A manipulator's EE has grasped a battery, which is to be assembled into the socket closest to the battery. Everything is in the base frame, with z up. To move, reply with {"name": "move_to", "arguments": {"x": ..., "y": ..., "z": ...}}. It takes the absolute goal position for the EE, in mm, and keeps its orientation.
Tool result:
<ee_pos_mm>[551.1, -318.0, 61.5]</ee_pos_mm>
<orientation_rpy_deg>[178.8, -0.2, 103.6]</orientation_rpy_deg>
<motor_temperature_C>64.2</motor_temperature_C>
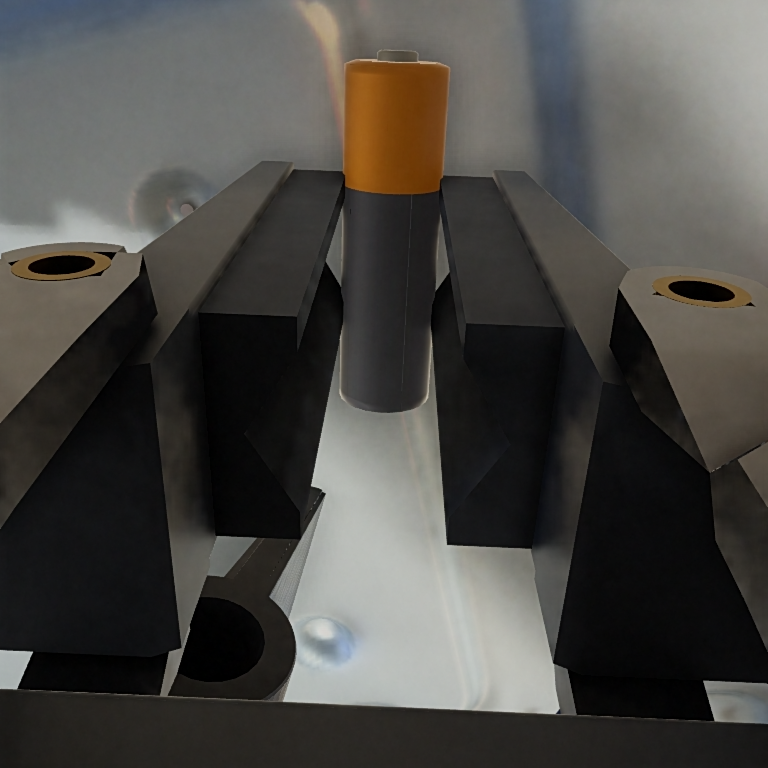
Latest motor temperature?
64.2 C
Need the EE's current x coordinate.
551.1 mm
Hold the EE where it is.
{"name": "move_to", "arguments": {"x": 551.1, "y": -318.0, "z": 61.5}}
